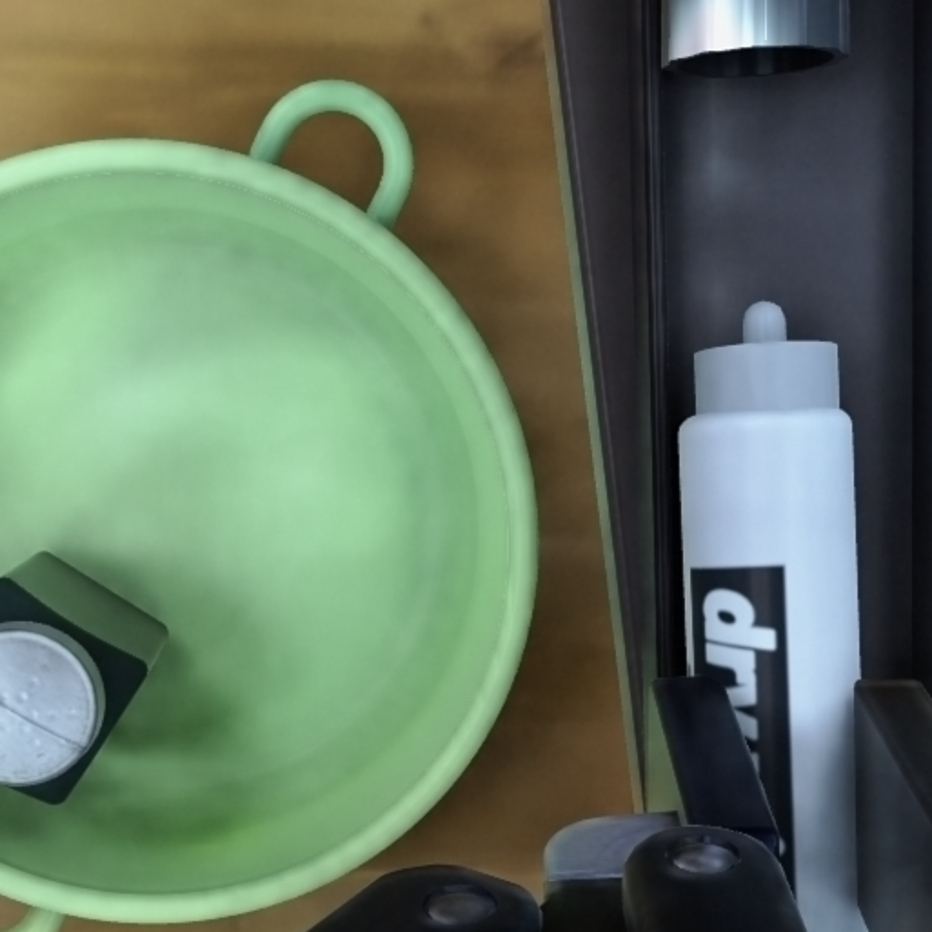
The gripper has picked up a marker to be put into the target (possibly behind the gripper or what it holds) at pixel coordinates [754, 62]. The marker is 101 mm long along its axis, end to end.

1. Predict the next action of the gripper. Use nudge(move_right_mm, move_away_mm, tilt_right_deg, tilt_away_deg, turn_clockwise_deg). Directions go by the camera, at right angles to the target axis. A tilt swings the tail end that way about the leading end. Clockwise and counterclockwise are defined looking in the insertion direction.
nudge(-0.7, 1.5, -2, 6, 0)
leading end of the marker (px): (763,300)
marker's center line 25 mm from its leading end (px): (771,545)
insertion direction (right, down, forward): [-0.04, -0.99, -0.16]
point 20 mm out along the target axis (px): (756,264)
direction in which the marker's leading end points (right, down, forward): [-0.04, -1.00, -0.05]

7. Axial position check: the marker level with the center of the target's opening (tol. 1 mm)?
no
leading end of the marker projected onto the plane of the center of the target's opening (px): (761,58)
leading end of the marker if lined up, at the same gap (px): (756,301)
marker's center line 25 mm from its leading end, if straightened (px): (765,543)
